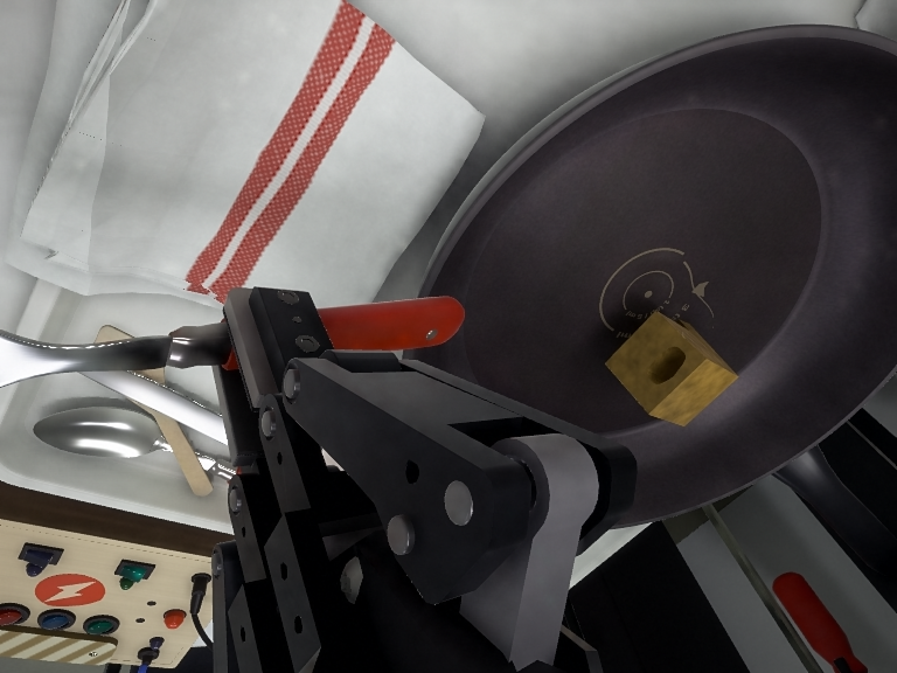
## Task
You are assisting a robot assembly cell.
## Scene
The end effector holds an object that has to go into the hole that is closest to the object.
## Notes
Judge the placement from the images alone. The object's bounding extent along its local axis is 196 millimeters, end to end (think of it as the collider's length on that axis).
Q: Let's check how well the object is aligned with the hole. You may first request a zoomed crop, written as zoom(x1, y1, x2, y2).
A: zoom(270, 100, 760, 590)
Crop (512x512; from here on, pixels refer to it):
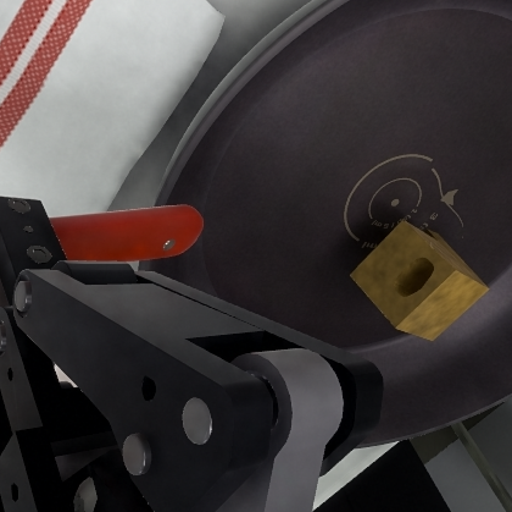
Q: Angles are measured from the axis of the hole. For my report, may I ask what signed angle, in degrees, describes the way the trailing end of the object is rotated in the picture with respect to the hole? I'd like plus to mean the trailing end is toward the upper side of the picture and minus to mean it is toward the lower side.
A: -18°
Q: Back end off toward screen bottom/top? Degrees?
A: Toward screen bottom, 18°
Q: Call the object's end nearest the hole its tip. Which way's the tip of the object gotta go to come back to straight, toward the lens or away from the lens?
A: Toward
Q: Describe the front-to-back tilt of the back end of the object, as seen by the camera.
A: Leaning toward the camera
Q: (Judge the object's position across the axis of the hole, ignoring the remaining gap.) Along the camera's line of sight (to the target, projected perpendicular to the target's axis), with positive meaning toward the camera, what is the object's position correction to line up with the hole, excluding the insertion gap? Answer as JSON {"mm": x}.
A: {"mm": 1.3}
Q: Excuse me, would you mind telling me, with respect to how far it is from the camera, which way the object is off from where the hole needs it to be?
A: Too far from the camera
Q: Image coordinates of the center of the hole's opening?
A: (413, 277)
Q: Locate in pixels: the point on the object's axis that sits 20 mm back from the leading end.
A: (154, 233)
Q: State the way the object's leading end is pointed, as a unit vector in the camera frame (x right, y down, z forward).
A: [0.69, -0.10, 0.72]
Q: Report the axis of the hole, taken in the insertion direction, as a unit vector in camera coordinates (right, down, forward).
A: [0.70, 0.25, 0.67]
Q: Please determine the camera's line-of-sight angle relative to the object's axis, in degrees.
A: 43
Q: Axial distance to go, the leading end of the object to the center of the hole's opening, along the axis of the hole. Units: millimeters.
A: 151.6 mm
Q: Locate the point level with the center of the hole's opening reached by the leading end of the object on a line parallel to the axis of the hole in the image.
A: (397, 307)
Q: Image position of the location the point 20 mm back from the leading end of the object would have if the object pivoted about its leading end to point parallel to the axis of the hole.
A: (154, 212)
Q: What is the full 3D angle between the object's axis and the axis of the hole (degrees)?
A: 20
